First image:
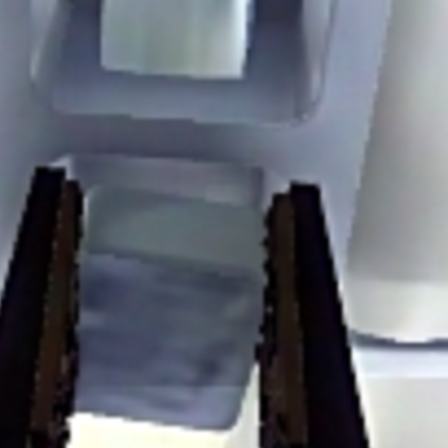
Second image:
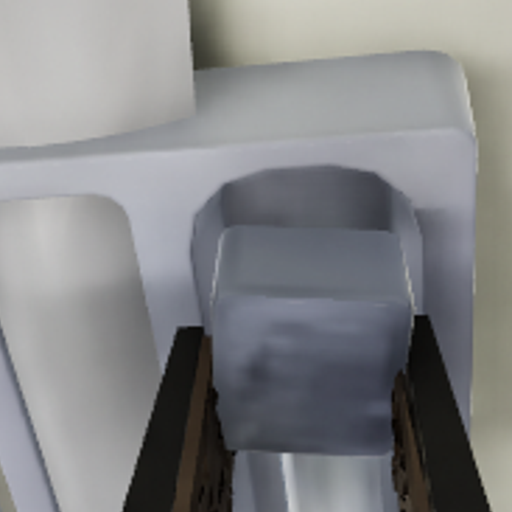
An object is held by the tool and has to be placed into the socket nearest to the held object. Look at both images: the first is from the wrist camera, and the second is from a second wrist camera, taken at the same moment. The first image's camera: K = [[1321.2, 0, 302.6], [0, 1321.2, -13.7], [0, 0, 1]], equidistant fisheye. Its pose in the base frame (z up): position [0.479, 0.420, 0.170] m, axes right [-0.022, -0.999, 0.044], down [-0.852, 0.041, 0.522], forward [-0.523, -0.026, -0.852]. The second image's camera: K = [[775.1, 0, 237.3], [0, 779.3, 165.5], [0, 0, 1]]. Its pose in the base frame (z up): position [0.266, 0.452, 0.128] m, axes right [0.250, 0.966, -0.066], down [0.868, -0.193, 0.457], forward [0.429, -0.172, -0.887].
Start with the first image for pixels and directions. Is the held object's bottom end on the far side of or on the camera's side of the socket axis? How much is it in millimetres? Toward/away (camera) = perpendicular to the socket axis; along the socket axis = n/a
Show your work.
The first image: leading end at [164, 272], socket at [162, 252]
The second image: leading end at [306, 302], socket at [308, 285]
Let g be the gap along the axis, d the offset away from the first image's camera, and s the offset to the right in the first image
s ≈ 0.5 mm
In the first image it looks 3.0 mm out along the axis: 0.68 g + 0.73 d = 3.0
In the second image it looks 2.8 mm out along the axis: 0.59 g - 0.81 d + 0.05 s = 2.8
Solving: g = 4.5 mm, d = -0.1 mm
Answer: Camera's side, 0.1 mm
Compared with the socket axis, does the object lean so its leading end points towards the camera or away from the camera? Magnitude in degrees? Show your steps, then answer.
Leading end at [164, 272]
10 mm back along its center line: [162, 317]
If it were straight, that would be at [162, 320]
The difference has a component of 3.1 px towards the camera
At about 4.77 px/mm, that's 3.1 / 4.77 = 0.6 mm
Its back end leans asin(0.6 / 10) = 3° that way, so its leading end points away from the camera
Answer: Away, 3°
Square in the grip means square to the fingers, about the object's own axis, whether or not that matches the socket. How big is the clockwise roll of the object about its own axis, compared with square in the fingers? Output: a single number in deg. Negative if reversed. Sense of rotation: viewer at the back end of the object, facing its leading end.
7
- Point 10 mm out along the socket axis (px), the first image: [160, 298]
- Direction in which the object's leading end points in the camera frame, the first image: [-0.05, -0.47, 0.88]
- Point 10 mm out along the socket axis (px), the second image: [309, 323]
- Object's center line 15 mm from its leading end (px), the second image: [307, 372]
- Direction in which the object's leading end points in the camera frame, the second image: [0.06, -0.51, 0.86]
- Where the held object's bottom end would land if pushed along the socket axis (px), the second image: [305, 286]
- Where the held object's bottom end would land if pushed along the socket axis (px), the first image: [166, 252]
